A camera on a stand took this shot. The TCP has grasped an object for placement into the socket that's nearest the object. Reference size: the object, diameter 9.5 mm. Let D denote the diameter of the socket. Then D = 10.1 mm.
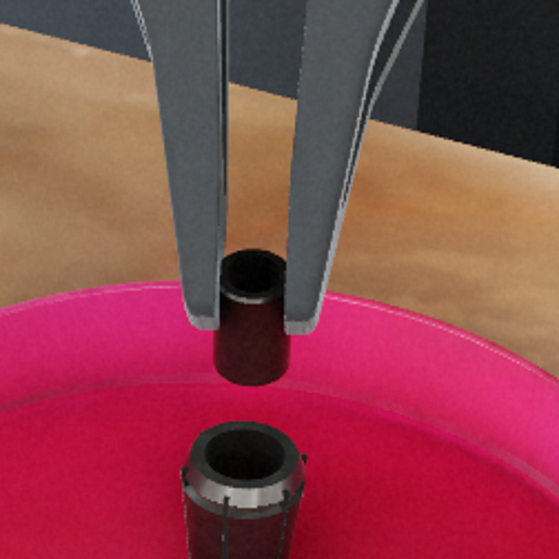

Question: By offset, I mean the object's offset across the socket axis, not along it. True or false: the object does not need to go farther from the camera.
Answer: True
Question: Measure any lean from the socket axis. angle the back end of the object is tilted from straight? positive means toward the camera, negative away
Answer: +8°
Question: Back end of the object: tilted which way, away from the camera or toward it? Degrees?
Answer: Toward the camera, 8°
